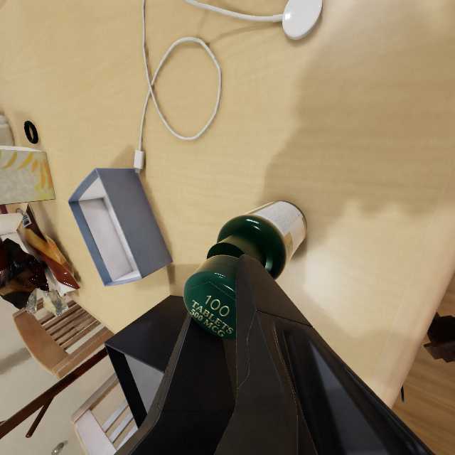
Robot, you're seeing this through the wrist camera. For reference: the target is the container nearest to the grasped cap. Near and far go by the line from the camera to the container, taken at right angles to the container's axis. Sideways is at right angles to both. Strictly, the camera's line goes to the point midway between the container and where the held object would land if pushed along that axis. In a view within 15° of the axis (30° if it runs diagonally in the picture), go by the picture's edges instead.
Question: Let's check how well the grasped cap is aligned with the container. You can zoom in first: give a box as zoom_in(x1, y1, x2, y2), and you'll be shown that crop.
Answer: zoom_in(170, 210, 310, 350)
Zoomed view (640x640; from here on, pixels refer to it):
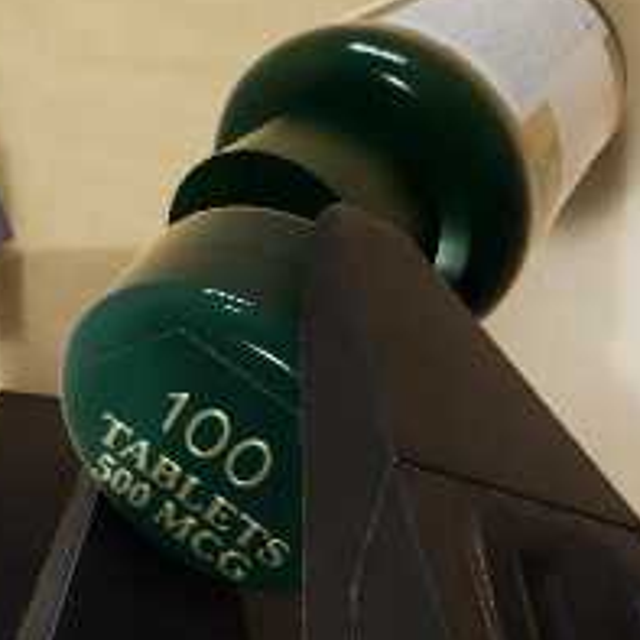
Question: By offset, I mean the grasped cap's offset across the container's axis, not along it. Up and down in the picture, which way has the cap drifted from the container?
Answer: Down
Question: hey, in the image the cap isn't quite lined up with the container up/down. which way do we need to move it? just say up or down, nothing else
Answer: up
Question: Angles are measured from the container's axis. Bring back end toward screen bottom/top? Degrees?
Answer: Toward screen top, 10.8°
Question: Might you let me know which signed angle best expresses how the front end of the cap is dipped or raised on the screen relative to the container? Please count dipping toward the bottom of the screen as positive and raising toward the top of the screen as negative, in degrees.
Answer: -10.8°
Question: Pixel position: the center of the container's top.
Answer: (266, 268)
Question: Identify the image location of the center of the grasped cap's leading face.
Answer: (277, 348)
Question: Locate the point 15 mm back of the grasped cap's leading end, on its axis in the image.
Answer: (225, 438)
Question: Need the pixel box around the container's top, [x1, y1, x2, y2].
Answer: [167, 150, 382, 382]
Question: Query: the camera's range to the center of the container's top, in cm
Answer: 11.0 cm
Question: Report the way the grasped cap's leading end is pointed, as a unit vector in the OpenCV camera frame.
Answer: [0.38, -0.37, 0.85]
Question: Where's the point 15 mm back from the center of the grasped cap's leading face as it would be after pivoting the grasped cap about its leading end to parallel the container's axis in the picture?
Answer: (205, 419)
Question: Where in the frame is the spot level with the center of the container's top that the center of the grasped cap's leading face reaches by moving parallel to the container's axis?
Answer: (294, 331)
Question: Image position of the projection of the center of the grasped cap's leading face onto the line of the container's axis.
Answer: (248, 283)
